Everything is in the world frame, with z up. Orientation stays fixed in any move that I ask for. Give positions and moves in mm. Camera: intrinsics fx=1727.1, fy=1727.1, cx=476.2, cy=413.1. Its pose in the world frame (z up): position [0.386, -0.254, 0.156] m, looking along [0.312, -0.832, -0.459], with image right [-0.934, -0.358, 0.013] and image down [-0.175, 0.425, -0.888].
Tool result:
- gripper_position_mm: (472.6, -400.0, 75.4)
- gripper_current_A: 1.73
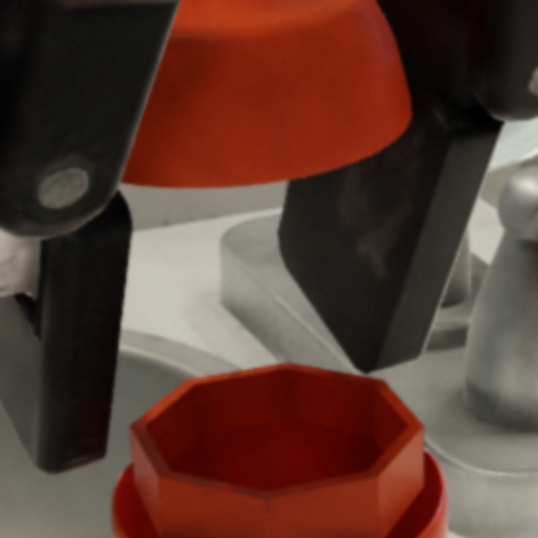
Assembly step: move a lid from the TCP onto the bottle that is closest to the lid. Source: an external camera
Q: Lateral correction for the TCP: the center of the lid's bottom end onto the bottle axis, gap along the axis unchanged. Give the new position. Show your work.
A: Now at (472.6, -400.0, 75.4)
Move by (-5.0, 2.1, 0.0)
x: 472.6 - 5.0 = 467.6
y: -400.0 + 2.1 = -397.9
z: 75.4 + 0.0 = 75.4
=> (467.6, -397.9, 75.4)
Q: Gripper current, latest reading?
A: 1.73 A
